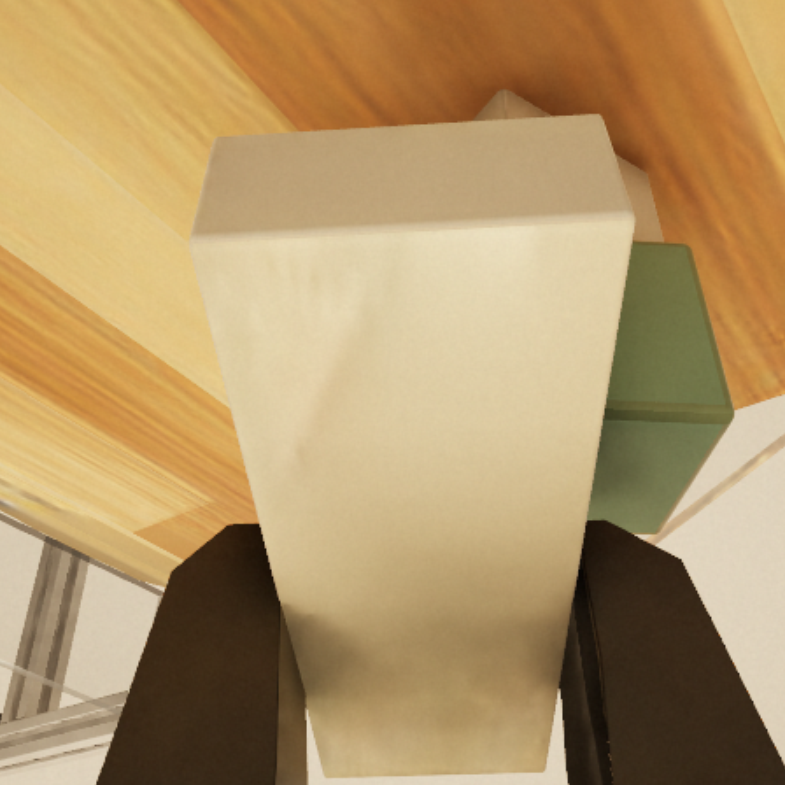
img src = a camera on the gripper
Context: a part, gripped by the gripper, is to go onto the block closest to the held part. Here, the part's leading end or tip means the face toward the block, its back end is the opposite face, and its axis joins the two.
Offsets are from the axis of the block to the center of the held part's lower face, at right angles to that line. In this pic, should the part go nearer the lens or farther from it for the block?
Farther

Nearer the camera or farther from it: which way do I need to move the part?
Farther from it.

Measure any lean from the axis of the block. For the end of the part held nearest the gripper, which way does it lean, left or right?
right

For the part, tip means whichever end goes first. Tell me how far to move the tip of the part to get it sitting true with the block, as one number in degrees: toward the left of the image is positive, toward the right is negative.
-2°

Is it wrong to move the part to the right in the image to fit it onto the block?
No

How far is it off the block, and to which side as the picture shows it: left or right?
19.1 mm to the left

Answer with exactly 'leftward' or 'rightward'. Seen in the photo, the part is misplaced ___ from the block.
leftward

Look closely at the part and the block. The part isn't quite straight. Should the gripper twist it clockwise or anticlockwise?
clockwise

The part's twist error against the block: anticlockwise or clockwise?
The twist error is anticlockwise.

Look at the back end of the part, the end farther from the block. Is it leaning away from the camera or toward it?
Toward it

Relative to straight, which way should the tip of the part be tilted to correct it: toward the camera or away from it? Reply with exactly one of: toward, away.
toward

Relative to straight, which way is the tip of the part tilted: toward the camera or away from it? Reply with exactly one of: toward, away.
away
